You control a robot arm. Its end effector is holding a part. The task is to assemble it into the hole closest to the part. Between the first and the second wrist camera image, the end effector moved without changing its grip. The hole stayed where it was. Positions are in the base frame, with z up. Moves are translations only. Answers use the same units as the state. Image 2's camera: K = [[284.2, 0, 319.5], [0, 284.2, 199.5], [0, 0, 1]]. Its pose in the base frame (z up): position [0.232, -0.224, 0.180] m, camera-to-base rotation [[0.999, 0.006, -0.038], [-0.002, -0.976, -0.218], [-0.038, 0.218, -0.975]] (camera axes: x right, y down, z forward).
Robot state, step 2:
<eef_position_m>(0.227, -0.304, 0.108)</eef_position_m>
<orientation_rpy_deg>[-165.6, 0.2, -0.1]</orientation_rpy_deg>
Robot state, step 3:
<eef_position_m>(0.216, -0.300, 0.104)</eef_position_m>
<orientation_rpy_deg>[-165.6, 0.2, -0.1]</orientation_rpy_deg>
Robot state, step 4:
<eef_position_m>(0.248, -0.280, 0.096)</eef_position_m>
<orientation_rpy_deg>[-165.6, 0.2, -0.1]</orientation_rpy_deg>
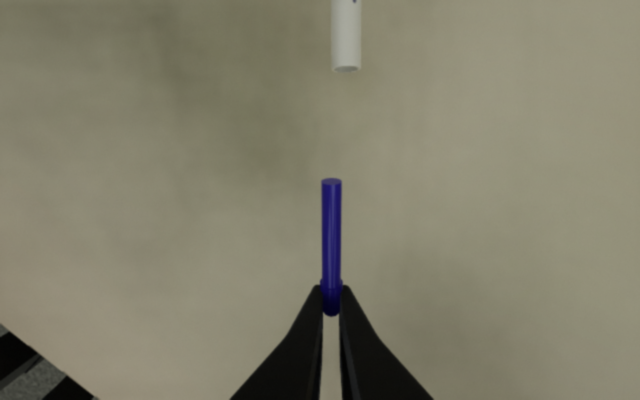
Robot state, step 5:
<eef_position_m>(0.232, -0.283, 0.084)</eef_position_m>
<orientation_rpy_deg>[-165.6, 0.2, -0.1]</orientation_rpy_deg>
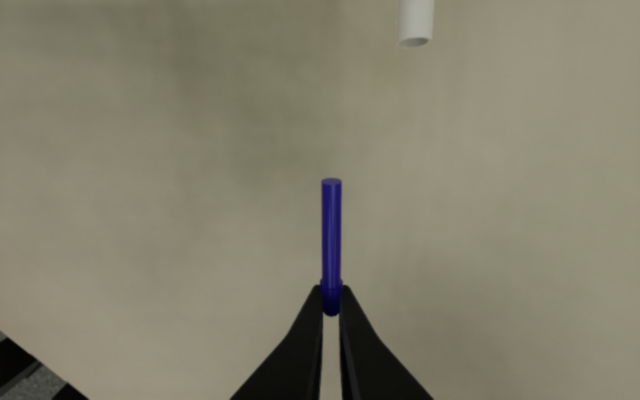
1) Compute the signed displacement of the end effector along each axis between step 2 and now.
(0.005, 0.021, -0.024)
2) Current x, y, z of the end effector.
(0.232, -0.283, 0.084)
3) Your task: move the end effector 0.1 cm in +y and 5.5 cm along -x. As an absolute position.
(0.177, -0.282, 0.084)
